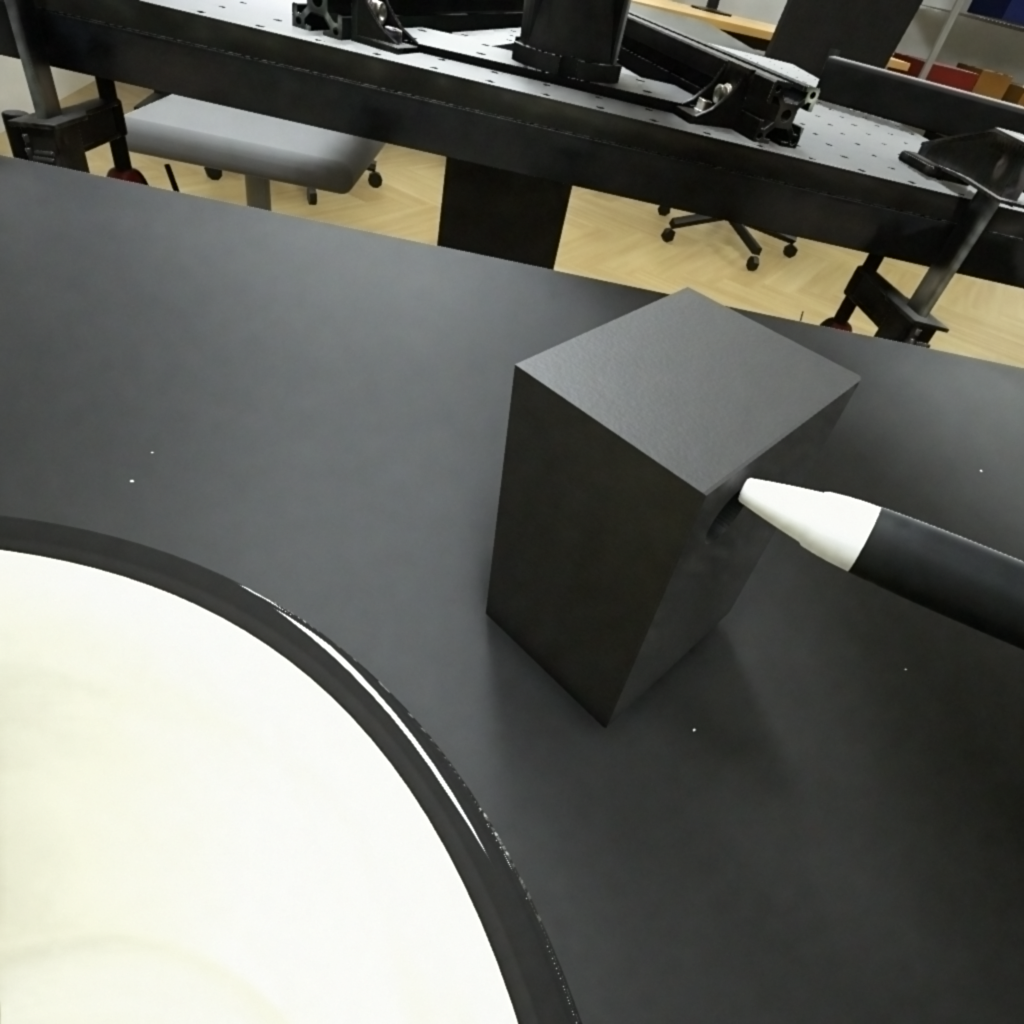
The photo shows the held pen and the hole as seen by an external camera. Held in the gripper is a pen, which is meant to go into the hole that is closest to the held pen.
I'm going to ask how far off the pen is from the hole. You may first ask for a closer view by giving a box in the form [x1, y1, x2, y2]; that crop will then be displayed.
[590, 330, 970, 710]
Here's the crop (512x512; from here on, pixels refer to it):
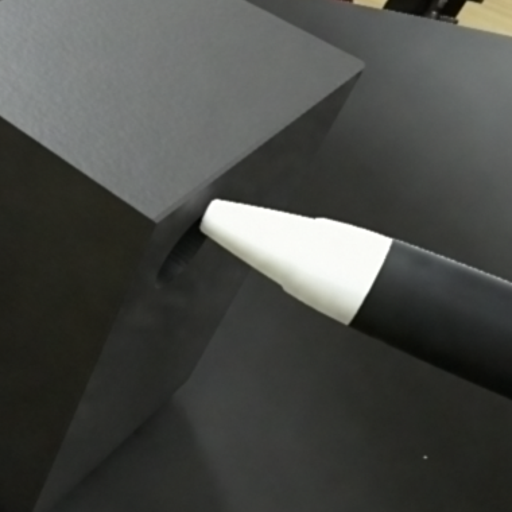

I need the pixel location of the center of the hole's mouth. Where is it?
(186, 249)

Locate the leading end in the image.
(206, 214)

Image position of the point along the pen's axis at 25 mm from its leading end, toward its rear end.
(434, 309)

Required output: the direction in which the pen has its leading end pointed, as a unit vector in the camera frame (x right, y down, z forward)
[-0.83, -0.41, 0.38]

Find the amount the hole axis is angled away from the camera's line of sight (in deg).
77°

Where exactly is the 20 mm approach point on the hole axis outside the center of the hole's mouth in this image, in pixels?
(330, 348)

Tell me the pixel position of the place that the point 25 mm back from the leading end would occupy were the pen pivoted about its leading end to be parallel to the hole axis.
(410, 349)

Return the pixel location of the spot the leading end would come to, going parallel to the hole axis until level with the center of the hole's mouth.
(196, 208)

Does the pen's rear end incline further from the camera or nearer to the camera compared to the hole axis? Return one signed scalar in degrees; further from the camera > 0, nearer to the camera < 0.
7

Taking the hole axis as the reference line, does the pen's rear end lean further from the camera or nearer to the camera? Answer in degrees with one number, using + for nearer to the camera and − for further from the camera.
-7

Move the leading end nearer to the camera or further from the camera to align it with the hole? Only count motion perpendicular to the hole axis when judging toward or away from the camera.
Further

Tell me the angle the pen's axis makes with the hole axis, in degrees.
13°
